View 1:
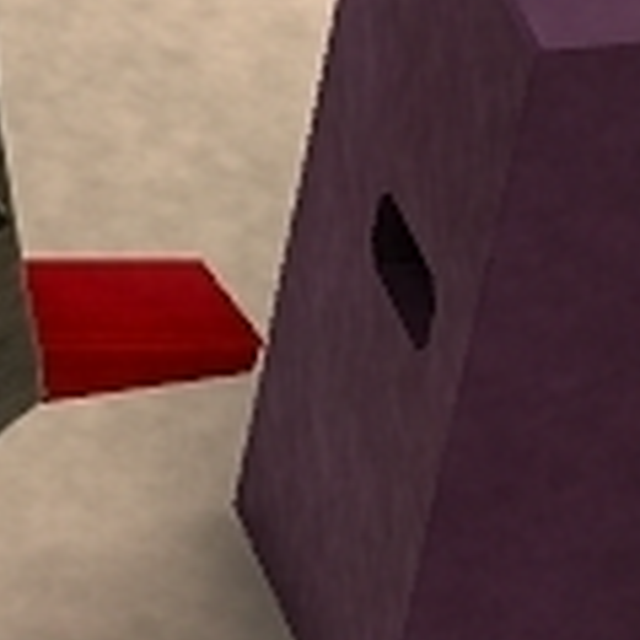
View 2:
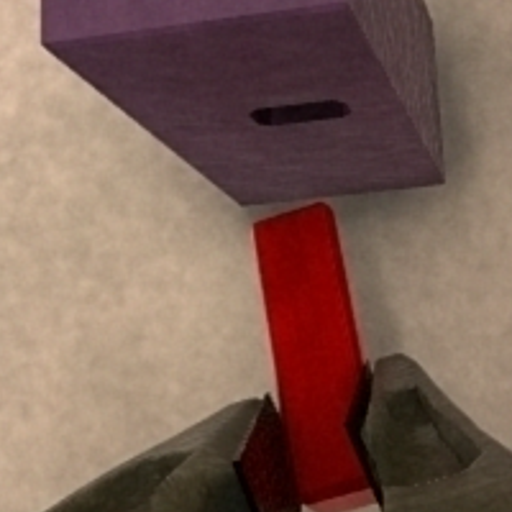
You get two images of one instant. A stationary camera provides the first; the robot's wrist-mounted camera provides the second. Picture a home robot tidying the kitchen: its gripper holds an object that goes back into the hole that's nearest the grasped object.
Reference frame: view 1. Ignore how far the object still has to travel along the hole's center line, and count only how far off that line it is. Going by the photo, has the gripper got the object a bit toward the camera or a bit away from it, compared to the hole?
A bit away from the camera, 7.0 mm.
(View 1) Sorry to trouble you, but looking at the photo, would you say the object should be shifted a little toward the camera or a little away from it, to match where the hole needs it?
toward
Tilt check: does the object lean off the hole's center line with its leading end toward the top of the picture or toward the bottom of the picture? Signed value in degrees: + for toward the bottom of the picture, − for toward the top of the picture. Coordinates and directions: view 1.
+1.0
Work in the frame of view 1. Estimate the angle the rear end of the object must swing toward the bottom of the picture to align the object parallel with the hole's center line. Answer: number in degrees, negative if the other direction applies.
+1.0
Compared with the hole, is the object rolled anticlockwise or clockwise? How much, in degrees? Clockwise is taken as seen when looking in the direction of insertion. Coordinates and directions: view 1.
1.7° anticlockwise
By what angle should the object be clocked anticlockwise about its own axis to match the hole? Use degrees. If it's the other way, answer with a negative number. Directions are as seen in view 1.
-1.7
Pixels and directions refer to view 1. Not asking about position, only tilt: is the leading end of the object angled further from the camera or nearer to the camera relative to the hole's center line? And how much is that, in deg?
15.6° further
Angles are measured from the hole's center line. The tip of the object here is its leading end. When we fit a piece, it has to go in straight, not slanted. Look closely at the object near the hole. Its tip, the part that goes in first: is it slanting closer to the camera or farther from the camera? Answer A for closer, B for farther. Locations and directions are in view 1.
B
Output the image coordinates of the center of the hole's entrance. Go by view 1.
[403, 271]
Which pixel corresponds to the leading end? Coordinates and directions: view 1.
[233, 316]
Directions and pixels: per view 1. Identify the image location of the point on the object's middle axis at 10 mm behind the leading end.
[131, 324]
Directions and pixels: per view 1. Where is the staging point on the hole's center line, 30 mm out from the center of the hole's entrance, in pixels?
[51, 305]
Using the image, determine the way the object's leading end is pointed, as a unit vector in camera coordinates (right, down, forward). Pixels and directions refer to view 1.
[0.82, -0.03, 0.58]
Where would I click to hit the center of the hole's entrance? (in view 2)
[300, 113]
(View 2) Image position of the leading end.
[290, 213]
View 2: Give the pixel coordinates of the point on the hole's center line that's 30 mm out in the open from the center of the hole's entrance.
[310, 328]
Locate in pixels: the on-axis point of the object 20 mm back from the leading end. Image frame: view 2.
[316, 343]
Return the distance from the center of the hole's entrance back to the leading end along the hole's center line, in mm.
12.4
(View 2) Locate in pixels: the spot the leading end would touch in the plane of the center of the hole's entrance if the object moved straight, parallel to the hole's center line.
[287, 129]
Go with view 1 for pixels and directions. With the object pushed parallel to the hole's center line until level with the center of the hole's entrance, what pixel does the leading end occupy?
[376, 302]
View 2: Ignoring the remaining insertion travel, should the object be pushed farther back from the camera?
No.
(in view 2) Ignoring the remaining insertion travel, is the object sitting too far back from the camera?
Yes.
